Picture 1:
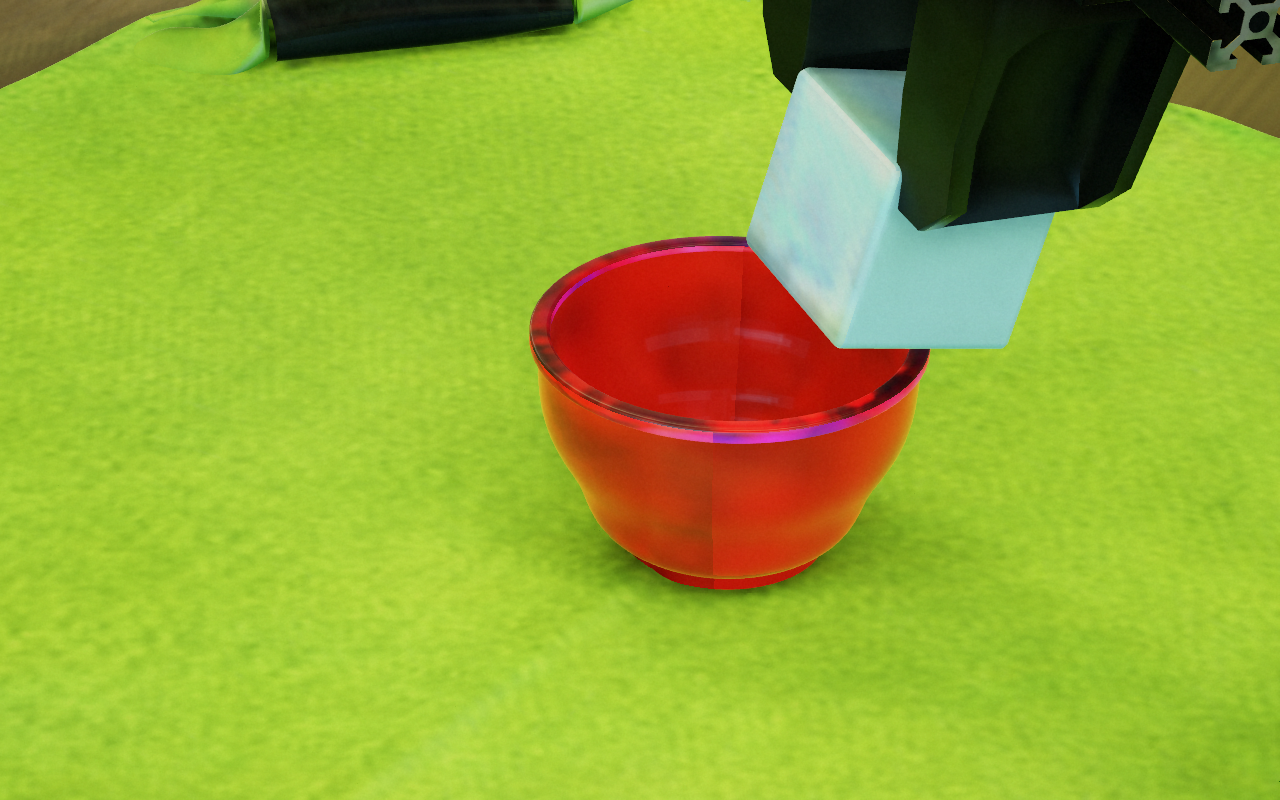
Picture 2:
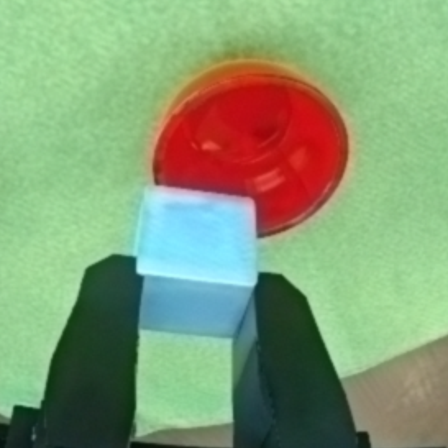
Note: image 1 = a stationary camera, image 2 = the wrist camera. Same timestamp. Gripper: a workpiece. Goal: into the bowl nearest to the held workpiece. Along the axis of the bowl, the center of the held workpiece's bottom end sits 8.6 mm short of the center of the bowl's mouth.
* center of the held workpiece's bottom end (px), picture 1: [873, 297]
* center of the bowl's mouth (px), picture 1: [729, 328]
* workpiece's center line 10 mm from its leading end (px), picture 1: [899, 222]
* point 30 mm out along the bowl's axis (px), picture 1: [738, 98]
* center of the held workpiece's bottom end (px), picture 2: [191, 221]
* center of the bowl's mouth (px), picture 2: [253, 165]
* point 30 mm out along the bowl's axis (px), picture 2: [279, 250]
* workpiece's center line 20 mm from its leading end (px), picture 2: [189, 295]
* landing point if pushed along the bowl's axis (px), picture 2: [188, 199]
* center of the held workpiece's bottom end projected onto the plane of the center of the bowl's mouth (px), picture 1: [869, 362]
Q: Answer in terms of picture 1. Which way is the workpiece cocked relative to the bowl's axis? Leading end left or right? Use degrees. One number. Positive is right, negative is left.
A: -14.0
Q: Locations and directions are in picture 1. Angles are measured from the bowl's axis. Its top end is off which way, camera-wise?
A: Away from the camera.
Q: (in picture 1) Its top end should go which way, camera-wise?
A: Toward the camera.
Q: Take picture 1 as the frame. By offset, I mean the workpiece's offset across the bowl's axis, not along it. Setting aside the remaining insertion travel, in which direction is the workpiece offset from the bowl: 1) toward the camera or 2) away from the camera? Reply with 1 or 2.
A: 1
